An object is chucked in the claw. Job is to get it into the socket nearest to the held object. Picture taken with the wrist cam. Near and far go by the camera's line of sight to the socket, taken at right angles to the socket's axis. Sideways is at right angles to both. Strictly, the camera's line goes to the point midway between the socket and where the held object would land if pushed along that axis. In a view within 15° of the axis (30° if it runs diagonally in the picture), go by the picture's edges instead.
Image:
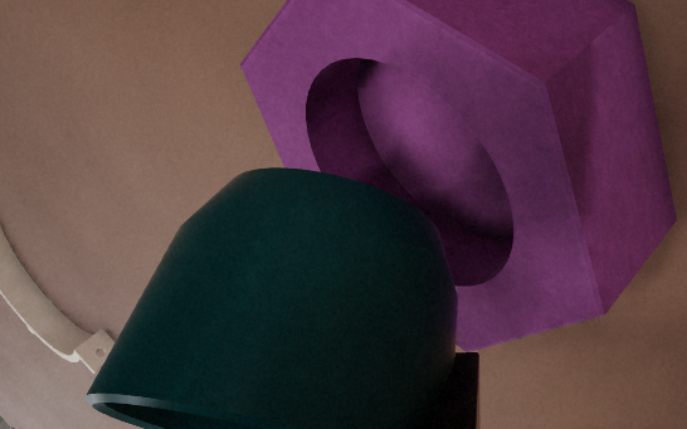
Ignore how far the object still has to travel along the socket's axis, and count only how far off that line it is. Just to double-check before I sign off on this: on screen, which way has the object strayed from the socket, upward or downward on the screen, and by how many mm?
Upward, 3 mm

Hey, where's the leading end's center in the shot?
(334, 217)

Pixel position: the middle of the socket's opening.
(402, 178)

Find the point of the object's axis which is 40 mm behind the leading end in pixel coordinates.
(277, 419)

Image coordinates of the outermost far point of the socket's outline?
(351, 219)

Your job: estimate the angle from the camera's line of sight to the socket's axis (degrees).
57°

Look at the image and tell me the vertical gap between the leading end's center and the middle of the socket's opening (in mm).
18 mm

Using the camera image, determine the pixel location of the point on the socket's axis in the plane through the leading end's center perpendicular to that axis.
(344, 226)

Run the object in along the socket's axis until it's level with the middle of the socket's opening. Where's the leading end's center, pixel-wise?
(392, 170)
